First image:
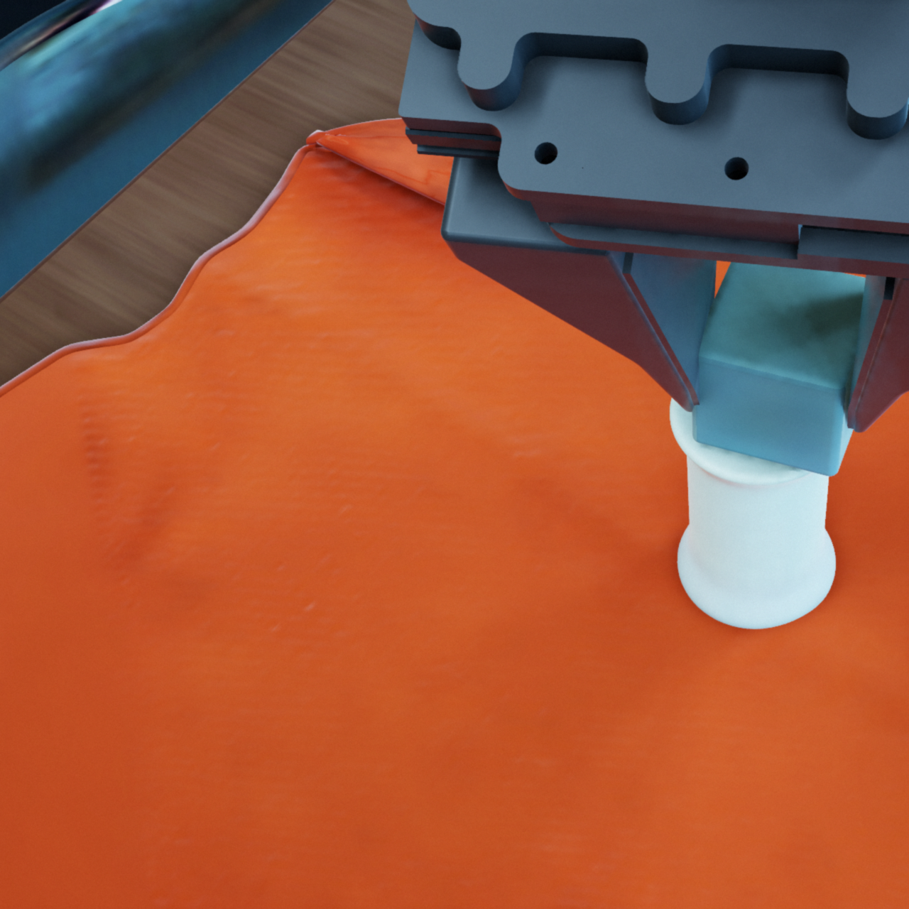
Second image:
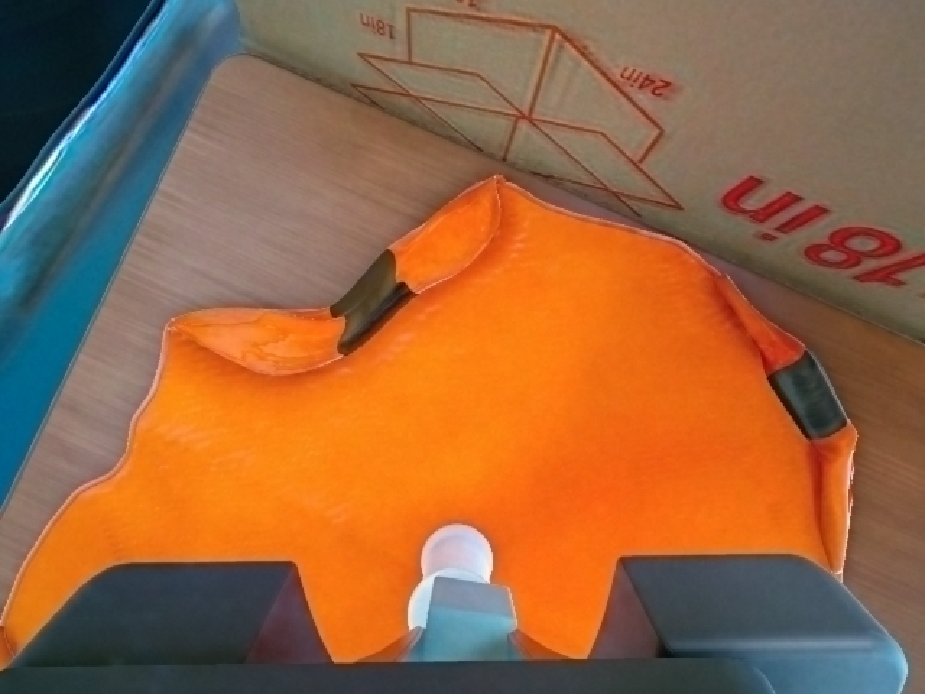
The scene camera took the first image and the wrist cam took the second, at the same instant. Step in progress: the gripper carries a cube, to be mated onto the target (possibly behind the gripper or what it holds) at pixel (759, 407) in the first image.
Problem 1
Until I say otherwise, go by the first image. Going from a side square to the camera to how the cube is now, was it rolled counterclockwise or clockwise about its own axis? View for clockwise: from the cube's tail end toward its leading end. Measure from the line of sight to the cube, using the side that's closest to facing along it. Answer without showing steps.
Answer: Clockwise

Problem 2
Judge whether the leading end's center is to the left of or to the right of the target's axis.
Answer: Right

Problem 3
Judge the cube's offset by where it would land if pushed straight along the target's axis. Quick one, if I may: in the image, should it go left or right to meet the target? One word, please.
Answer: left

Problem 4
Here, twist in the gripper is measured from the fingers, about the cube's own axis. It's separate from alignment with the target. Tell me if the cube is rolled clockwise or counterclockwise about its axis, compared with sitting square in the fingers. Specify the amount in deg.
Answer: 9° clockwise

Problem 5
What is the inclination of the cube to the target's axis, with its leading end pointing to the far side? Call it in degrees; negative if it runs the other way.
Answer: -1

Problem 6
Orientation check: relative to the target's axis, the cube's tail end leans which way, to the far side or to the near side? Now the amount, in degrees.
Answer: 1° to the far side
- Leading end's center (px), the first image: (783, 408)
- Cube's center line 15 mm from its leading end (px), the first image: (786, 348)
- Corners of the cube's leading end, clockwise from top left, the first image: (734, 340), (875, 373), (835, 481), (690, 443)
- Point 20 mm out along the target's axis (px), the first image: (761, 328)
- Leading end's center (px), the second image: (466, 618)
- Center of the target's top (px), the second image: (454, 617)
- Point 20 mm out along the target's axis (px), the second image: (452, 652)
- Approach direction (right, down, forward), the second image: [0.00, 0.07, 1.00]
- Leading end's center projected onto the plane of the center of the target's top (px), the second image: (466, 617)
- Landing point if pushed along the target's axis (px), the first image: (783, 410)
